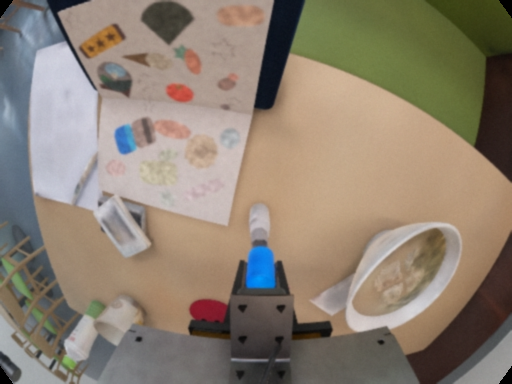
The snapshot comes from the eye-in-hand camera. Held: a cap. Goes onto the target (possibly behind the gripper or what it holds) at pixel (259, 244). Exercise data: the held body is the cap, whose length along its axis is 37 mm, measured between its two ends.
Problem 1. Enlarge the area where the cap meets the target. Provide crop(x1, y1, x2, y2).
crop(220, 190, 320, 290)
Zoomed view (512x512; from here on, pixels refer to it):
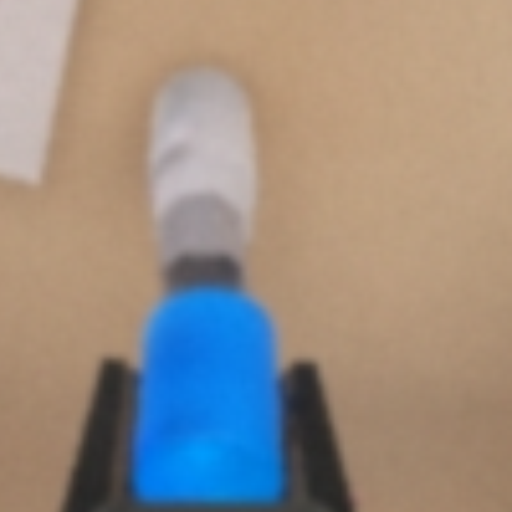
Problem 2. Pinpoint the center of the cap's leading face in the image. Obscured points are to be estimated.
[209, 338]
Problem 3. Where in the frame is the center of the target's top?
[204, 279]
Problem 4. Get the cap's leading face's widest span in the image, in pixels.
131 px
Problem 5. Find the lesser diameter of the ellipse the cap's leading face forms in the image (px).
98 px
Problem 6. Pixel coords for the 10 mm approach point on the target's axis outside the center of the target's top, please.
[204, 307]
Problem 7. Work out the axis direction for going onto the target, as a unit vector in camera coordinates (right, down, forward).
[0.01, -0.35, 0.94]
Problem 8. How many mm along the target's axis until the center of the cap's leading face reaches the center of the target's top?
24 mm
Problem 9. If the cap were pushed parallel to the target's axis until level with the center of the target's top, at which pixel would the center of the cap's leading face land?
[207, 265]
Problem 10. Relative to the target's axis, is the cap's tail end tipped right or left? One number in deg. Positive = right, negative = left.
-1
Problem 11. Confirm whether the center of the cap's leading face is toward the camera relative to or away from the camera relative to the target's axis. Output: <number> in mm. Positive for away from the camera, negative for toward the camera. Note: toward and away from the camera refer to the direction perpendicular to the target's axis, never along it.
-3
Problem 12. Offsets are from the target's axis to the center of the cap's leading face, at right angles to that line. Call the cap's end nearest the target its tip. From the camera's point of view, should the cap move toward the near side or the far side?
Toward the far side.
